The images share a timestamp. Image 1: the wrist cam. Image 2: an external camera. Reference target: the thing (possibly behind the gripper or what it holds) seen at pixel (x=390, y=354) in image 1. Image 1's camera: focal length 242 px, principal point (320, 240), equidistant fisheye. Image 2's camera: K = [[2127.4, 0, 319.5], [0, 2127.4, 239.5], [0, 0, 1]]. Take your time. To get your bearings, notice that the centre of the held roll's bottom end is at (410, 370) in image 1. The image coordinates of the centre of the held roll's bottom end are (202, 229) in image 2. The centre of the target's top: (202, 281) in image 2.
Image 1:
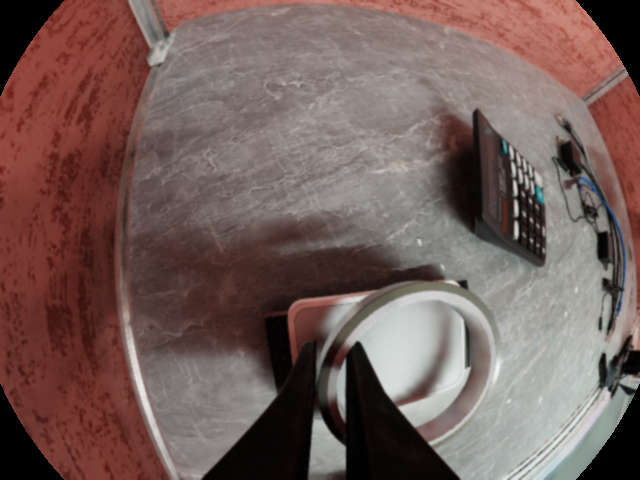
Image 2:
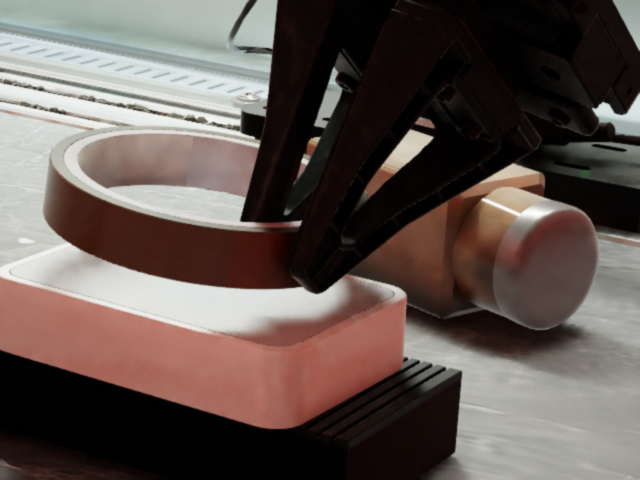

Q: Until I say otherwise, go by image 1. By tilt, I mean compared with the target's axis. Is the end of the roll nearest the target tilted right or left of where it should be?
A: right
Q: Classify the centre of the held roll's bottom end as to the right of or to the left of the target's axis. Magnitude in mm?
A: 6 mm right
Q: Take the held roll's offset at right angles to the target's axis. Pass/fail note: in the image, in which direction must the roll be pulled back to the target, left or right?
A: Left
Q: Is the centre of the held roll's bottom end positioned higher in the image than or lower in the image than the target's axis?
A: lower
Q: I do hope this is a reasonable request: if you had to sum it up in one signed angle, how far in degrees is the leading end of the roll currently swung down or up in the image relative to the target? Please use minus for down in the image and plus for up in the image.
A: +2°
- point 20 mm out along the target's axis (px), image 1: (406, 365)
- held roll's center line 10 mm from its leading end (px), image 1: (417, 378)
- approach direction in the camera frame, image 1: [-0.10, 0.18, 0.98]
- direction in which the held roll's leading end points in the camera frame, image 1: [0.00, 0.15, 0.99]
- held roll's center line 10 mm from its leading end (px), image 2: (207, 196)
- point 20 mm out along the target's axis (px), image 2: (205, 213)
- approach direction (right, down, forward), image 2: [-0.06, 0.95, 0.29]
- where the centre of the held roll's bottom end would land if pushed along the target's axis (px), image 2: (200, 271)
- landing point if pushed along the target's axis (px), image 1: (400, 363)
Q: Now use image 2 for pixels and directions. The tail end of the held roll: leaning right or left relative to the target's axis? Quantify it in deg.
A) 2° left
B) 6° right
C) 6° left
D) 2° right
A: B
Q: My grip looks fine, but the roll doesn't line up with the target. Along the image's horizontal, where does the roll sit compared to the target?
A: To the left of it.
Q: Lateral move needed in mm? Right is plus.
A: 1 mm
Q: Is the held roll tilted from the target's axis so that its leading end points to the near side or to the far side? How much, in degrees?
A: 2° to the far side
